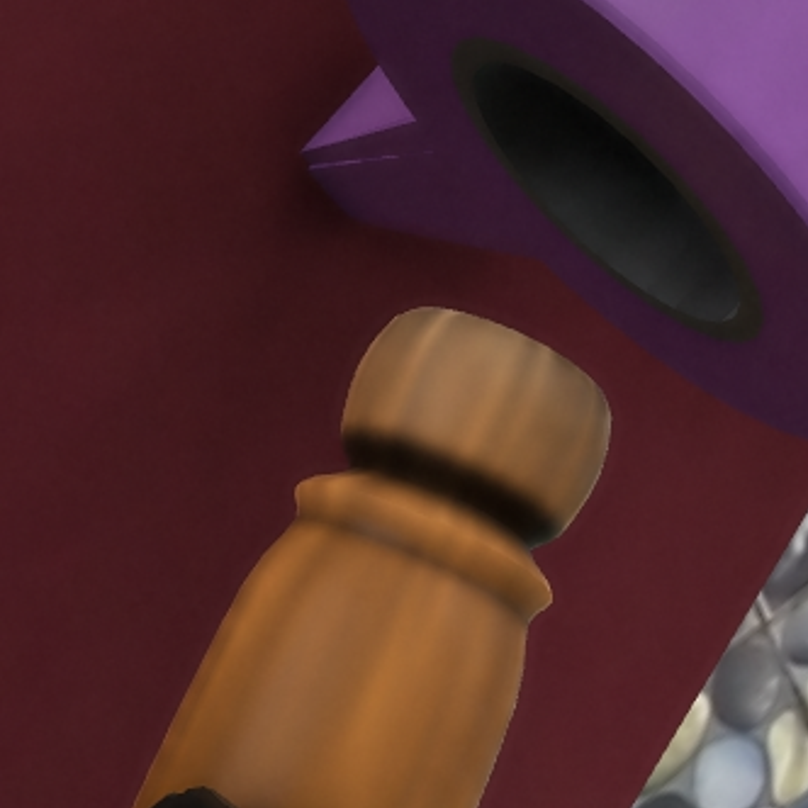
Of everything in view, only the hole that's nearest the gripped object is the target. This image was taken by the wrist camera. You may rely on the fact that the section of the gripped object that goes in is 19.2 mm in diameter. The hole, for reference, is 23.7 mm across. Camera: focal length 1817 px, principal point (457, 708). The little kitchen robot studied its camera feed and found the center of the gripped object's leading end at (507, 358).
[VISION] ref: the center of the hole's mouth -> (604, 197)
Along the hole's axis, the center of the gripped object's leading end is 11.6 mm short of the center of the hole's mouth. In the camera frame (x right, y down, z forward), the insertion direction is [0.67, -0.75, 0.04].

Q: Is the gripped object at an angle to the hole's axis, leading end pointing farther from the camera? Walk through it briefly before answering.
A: If it were straight, the gripped object would be seen about 79° from end-on
It's seen about 73° from end-on
Its rear end leans 79 - 73 = 6° closer to the camera, so its leading end points farther from the camera
=> yes

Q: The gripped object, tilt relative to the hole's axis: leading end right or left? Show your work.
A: Leading end at (507, 358)
30 mm back along its center line: (332, 749)
If it were straight, that would be at (219, 677)
The difference has a component of 129.2 px right
At about 14.57 px/mm, that's 129.2 / 14.57 = 8.9 mm
Its rear end leans asin(8.9 / 30) = 17° that way, so its leading end points left
=> left

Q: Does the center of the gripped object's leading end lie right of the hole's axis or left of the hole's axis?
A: right

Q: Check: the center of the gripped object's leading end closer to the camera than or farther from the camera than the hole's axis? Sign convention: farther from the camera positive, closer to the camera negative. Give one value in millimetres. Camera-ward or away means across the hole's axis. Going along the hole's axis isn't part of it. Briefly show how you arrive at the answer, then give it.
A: Leading end at (507, 358), hole at (604, 197)
Gap along the axis ≈ 11.6 mm
Pushed straight in, it lands at (616, 236)
Its miss has a component of 20.1 px farther from the camera
Scale that way ≈ 4.26 px/mm
Offset = 20.1 / 4.26 = 4.7 mm
=> 4.7
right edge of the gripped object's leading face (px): (615, 411)
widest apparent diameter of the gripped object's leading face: 244 px
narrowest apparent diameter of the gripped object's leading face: 72 px
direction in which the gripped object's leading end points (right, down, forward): [0.40, -0.91, 0.11]
